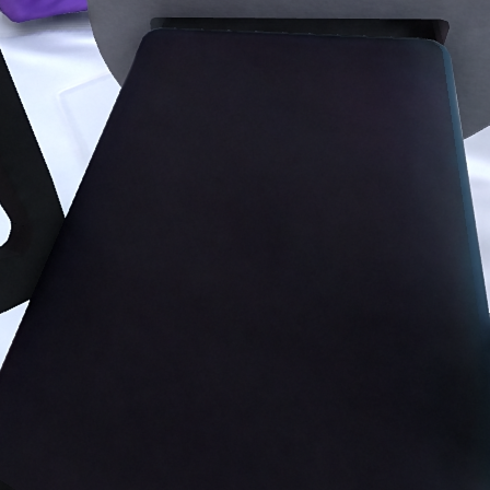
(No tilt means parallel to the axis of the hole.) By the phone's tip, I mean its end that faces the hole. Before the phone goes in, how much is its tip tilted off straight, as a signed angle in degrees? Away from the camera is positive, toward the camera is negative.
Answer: -8°
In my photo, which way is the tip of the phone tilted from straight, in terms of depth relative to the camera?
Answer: Toward the camera
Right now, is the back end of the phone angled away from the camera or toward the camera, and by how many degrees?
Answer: Away from the camera, 8 degrees
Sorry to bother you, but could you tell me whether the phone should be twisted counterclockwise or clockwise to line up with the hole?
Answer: Counterclockwise
